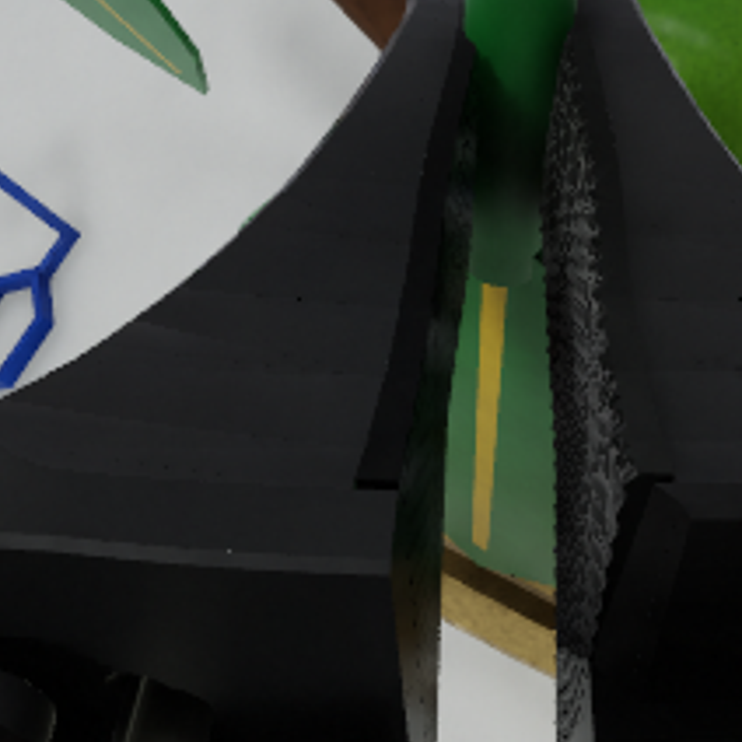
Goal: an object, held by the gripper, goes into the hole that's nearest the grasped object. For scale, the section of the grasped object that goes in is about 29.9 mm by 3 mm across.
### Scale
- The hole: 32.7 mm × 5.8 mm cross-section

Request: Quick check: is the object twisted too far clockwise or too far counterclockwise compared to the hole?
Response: clockwise
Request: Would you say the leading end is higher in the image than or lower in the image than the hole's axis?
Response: Higher
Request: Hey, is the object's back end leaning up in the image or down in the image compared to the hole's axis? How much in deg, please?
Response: Up, 11.6°
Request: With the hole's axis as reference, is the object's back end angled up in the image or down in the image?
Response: Up
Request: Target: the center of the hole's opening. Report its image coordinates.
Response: (481, 576)
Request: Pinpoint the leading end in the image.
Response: (483, 559)
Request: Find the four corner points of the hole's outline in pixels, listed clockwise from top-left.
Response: (411, 520), (569, 605), (553, 632), (395, 546)
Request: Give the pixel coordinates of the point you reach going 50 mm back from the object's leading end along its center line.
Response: (489, 461)
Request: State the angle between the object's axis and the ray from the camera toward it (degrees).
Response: 16.8°
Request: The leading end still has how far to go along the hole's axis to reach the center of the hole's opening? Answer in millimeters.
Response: Unclear when looking along the axis: probably 0 to 18 mm. A look from the side would help.
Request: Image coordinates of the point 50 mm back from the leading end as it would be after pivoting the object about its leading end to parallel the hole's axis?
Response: (483, 528)
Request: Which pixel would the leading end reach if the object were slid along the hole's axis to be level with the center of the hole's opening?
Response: (483, 563)
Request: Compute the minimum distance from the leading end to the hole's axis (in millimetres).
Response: 2.5 mm
